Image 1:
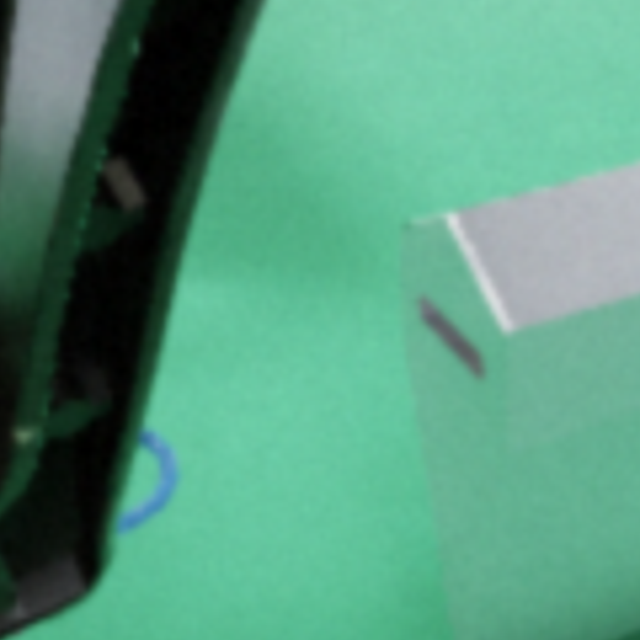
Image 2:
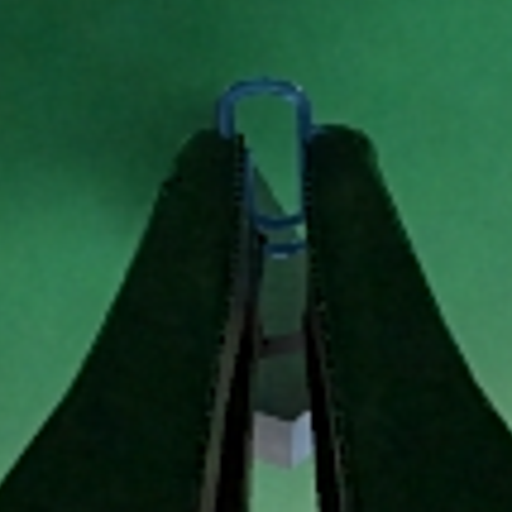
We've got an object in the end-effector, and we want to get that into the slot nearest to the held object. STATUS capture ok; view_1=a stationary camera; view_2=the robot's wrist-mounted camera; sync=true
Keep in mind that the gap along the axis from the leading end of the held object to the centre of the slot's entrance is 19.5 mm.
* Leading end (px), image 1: (175, 452)
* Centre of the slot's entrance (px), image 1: (449, 335)
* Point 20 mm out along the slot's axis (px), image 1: (168, 417)
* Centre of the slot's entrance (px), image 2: (274, 346)
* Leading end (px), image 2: (279, 253)
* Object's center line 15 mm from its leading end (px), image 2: (275, 171)
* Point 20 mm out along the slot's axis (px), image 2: (273, 290)
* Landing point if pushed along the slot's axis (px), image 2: (279, 312)
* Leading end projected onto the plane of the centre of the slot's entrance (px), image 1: (442, 372)

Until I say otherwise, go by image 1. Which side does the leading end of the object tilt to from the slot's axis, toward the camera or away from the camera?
Toward

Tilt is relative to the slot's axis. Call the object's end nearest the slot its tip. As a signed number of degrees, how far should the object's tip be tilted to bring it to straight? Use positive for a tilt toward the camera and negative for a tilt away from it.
-5°

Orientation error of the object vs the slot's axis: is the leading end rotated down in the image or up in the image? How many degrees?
Up, 6°

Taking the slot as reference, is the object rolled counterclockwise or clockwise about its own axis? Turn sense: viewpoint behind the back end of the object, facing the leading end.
Clockwise

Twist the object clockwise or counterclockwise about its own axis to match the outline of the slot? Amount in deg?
Counterclockwise, 12°

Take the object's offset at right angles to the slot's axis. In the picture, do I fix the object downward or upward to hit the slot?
Fix it upward in the picture.

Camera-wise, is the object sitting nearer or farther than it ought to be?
farther

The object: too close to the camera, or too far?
Too far

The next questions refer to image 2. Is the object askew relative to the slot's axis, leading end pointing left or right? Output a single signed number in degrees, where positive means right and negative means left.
1
